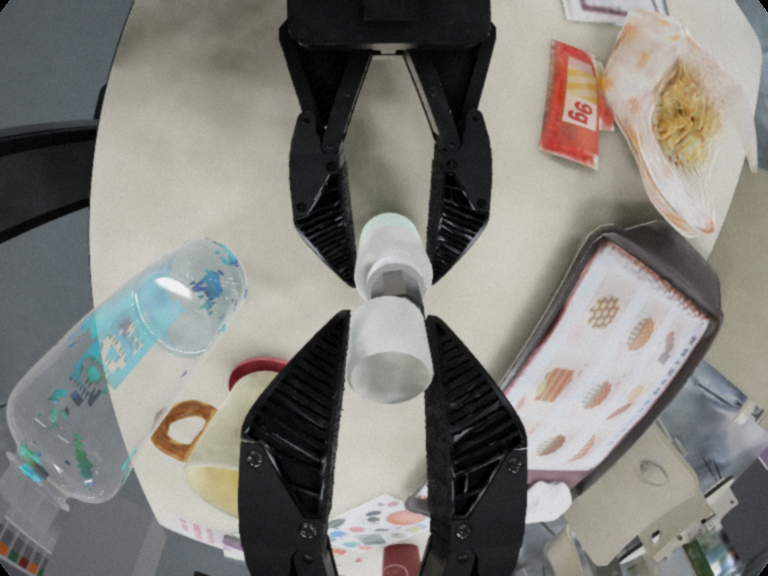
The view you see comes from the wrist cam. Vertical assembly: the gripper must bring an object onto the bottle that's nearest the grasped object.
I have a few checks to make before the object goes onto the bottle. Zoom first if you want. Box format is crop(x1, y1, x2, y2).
crop(330, 280, 460, 410)
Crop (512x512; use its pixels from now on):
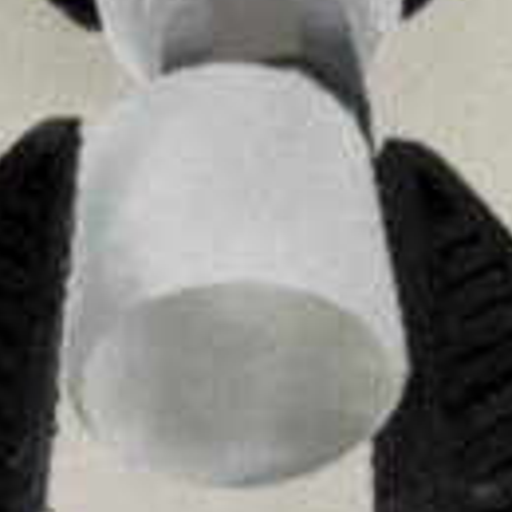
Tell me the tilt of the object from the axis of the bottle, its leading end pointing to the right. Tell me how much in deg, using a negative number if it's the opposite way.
0
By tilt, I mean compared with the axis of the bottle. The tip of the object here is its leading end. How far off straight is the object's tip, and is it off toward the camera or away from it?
6°, toward the camera
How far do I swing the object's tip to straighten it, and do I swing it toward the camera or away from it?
6°, away from the camera
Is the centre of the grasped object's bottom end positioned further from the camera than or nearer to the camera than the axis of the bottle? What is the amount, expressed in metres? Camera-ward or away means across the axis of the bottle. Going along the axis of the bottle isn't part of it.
0.0005 m nearer
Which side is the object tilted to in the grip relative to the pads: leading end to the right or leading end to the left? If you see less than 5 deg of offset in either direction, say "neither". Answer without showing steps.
neither
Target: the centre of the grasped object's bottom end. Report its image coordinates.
(226, 184)
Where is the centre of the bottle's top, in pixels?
(269, 151)
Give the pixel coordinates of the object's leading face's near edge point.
(214, 62)
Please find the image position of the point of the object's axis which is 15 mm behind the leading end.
(232, 294)
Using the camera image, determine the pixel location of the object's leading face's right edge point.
(371, 172)
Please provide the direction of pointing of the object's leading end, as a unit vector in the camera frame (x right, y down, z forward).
[-0.02, -0.52, 0.85]
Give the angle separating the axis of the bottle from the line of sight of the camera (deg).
31
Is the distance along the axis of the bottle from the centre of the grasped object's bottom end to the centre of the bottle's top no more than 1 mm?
no
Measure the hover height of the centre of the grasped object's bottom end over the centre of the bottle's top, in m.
0.0062
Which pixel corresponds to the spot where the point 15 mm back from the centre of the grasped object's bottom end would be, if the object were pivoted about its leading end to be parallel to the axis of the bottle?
(232, 279)
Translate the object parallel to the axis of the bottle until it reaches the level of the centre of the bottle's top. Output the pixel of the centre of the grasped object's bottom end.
(224, 150)
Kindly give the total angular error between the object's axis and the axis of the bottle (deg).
6
